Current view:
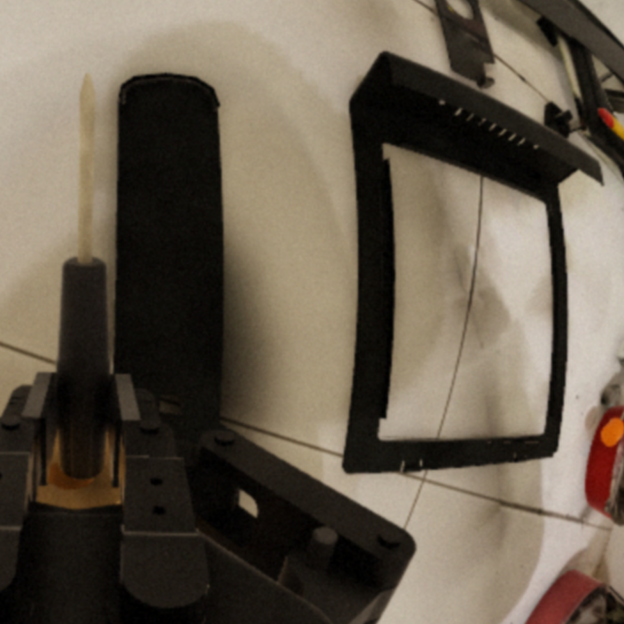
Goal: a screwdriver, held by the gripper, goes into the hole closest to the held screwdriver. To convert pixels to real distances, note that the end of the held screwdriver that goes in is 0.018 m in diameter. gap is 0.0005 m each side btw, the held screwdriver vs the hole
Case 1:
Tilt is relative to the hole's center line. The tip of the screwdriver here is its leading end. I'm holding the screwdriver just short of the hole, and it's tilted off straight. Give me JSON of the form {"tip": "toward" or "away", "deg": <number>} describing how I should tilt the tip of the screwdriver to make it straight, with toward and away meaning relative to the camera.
{"tip": "toward", "deg": 7.4}

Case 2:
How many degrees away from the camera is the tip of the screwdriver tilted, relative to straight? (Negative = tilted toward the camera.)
7.4°

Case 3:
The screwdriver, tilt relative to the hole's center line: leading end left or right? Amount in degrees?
1.2° right

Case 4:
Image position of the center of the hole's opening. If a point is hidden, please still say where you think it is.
(69, 474)

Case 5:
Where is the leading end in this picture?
(82, 468)

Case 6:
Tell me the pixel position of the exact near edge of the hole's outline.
(69, 489)

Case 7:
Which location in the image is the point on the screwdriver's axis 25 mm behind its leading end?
(82, 417)

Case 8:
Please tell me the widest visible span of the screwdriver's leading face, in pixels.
42

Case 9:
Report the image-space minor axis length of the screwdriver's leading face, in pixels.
29

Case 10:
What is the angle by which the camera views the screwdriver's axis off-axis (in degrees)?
45.8

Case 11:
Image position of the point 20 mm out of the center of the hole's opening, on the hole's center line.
(70, 430)

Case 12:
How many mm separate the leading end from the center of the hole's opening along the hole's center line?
2.8 mm

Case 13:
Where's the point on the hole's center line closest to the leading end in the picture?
(70, 468)

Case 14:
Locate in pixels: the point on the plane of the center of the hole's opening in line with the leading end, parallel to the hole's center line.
(81, 473)
